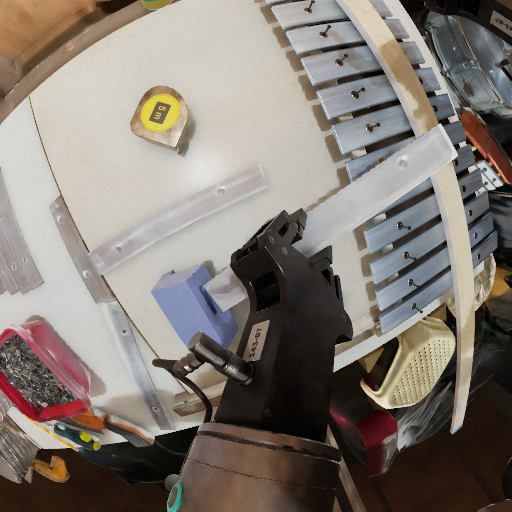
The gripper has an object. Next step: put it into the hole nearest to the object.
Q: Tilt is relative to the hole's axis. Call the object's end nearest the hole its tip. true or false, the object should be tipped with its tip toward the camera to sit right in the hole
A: true

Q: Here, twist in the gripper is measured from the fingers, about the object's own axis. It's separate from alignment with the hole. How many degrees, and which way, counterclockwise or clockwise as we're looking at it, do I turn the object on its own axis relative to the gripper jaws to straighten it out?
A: 13 degrees counterclockwise

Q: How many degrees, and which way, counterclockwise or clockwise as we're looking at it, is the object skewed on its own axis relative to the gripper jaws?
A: 13 degrees clockwise

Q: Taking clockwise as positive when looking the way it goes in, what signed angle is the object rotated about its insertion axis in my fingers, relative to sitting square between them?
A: 13°

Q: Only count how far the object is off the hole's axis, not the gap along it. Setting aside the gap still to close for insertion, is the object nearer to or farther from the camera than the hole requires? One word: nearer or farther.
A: farther

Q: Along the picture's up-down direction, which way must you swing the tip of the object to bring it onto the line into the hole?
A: Upward

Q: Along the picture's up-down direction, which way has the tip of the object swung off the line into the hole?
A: Downward
